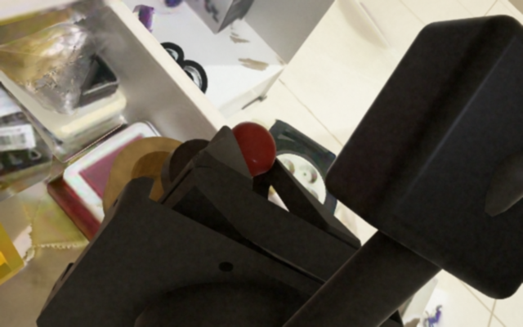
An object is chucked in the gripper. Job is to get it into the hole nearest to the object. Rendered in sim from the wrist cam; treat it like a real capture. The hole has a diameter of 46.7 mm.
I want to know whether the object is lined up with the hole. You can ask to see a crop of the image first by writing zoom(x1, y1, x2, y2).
zoom(70, 67, 330, 327)
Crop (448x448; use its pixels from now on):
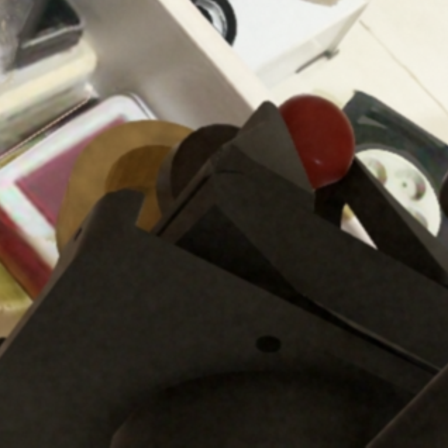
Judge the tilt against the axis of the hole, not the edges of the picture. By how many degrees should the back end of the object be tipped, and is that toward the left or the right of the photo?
10°, toward the left.
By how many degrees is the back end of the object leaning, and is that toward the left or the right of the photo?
10°, toward the right.
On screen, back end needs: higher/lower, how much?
Higher, 10°
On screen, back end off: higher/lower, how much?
Lower, 10°
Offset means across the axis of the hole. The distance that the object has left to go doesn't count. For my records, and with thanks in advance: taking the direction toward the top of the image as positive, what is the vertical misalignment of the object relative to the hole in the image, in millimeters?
-17.7 mm
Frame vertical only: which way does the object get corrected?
Toward the top
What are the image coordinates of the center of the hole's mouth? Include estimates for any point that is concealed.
(164, 195)
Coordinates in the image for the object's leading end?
(214, 194)
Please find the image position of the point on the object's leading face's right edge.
(267, 210)
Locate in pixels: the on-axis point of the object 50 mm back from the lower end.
(289, 152)
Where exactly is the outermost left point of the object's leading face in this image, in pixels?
(155, 177)
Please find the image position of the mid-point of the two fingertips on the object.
(297, 140)
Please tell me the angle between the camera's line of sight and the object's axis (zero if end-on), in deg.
30 deg
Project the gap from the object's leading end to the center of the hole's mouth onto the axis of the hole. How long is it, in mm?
39.5 mm
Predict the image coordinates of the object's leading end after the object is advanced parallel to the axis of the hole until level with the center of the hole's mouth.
(183, 239)
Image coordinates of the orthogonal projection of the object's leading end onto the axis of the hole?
(191, 145)
